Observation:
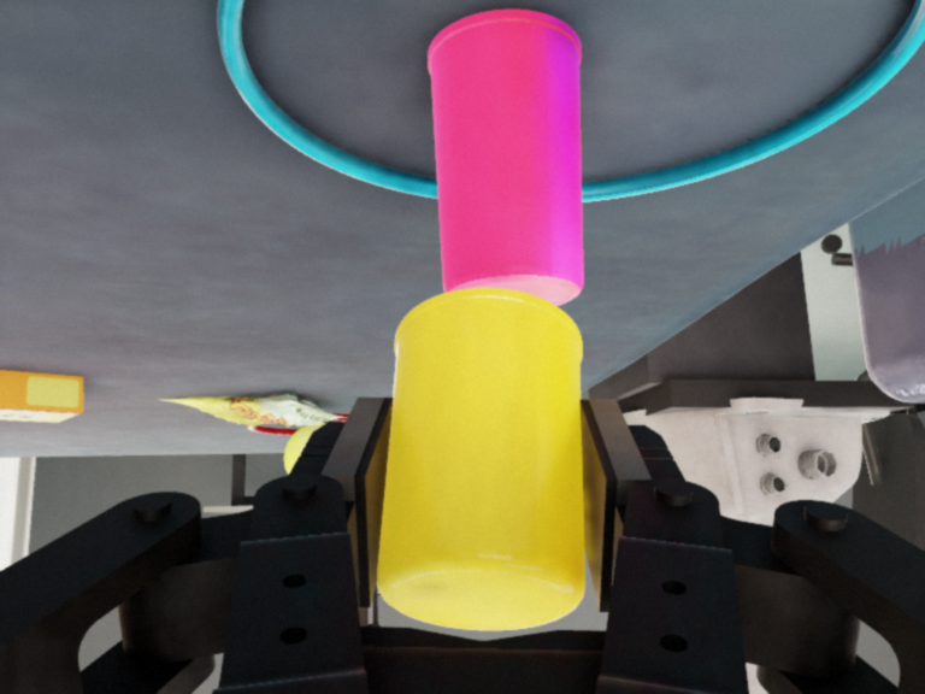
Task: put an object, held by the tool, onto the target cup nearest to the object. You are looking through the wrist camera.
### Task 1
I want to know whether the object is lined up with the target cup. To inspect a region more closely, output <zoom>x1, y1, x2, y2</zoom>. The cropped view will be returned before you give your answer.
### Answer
<zoom>140, 220, 580, 660</zoom>
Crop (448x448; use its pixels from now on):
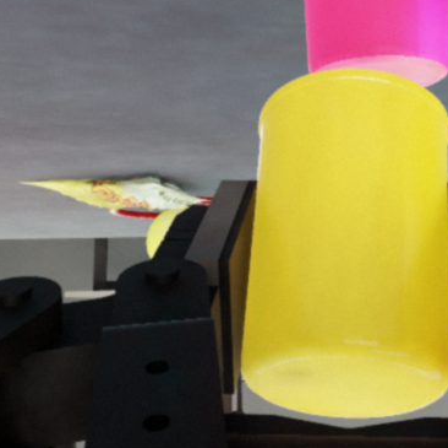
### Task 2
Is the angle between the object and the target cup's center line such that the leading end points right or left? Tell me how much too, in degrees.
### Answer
Right, 2.7°
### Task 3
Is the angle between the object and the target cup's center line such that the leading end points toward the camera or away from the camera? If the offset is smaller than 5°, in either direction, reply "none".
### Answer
Away
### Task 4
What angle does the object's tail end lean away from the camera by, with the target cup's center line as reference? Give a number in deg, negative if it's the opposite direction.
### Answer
-24.1
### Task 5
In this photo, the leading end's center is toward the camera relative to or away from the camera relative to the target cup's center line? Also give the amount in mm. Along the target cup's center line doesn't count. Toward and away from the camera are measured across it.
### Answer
Toward, 0.3 mm
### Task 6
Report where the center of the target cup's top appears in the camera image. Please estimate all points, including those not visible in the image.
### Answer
x=380, y=78
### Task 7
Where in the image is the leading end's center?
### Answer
x=354, y=128
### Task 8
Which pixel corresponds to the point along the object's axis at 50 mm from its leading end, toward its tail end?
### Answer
x=345, y=380
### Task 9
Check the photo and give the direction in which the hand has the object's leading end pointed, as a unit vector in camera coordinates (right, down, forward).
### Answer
[0.05, -0.81, 0.59]
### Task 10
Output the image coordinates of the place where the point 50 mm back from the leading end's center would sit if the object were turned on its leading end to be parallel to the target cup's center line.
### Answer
x=362, y=395
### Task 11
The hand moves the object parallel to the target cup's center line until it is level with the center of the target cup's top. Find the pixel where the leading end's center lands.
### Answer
x=352, y=79
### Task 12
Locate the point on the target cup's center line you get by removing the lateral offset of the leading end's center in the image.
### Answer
x=382, y=128
